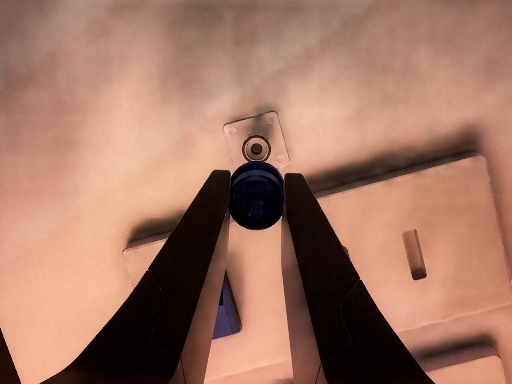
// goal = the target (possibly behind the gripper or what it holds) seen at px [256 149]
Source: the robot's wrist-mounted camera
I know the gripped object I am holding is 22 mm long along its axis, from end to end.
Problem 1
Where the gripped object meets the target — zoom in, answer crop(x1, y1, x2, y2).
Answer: crop(190, 110, 310, 230)
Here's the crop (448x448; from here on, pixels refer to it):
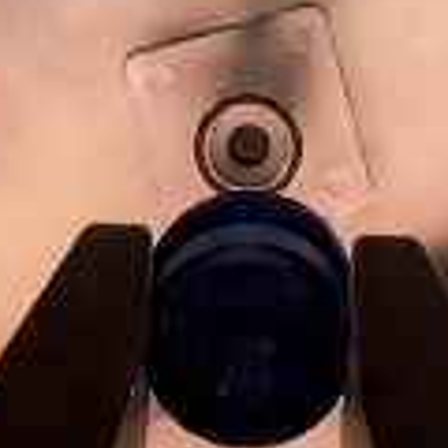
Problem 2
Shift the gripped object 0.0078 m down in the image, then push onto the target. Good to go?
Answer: No. That move goes the wrong way. Swing the gripped object's rear end 4 degrees up in the image, pivoting on its leading end. Shift the gripped object 0.0078 m up in the image. Then guide it straight on.
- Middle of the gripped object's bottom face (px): (249, 292)
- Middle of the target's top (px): (248, 148)
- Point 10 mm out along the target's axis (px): (247, 162)
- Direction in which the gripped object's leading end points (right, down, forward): [0.01, -0.24, 0.97]
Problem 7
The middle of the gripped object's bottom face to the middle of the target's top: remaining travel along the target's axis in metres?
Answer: Unclear when looking along the axis: about 0.0130 to 0.0300 m. A side view would help.
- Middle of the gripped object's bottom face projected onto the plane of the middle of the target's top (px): (250, 249)
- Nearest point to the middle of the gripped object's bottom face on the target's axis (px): (247, 178)
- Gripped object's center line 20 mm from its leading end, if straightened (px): (248, 349)
